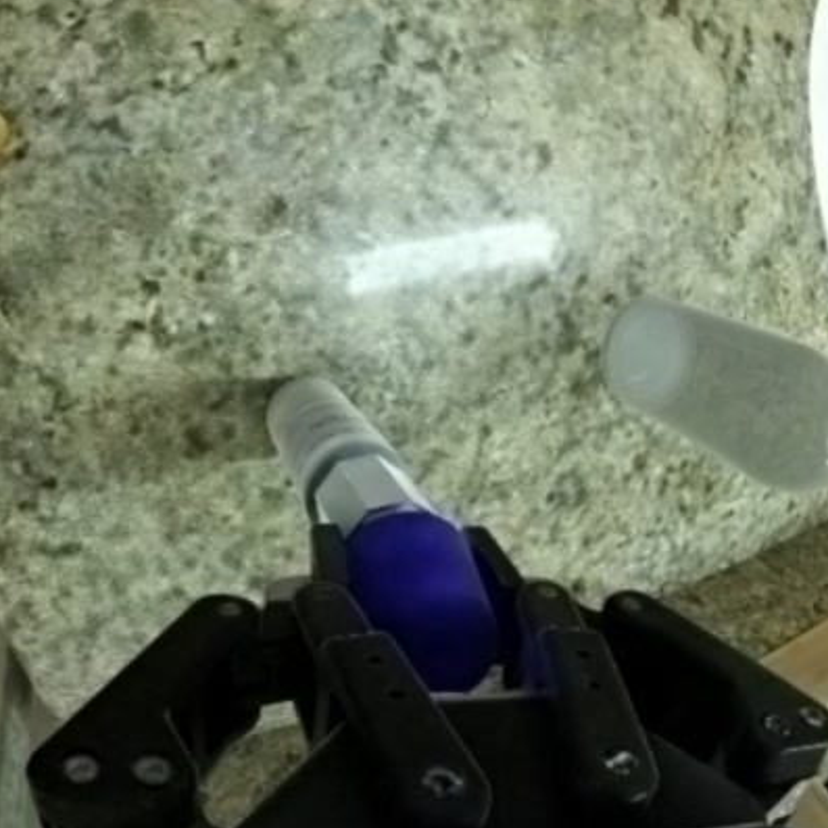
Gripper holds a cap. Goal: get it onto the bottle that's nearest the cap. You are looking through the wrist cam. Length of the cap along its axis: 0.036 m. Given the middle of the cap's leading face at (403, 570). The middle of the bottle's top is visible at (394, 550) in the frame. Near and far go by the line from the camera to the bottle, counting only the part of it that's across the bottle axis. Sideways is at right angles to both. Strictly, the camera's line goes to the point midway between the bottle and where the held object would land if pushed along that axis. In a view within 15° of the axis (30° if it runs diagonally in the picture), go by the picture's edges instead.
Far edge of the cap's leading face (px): (430, 614)
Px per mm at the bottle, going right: 3.7
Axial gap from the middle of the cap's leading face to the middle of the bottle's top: 7 mm
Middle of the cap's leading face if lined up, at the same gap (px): (403, 565)
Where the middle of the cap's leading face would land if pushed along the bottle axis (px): (394, 556)
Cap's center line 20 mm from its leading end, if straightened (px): (430, 614)

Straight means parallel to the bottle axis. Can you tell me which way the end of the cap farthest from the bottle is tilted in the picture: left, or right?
Left

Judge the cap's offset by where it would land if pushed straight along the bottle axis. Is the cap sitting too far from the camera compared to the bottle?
Yes

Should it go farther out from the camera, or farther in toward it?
Farther in toward the camera, 1 mm.
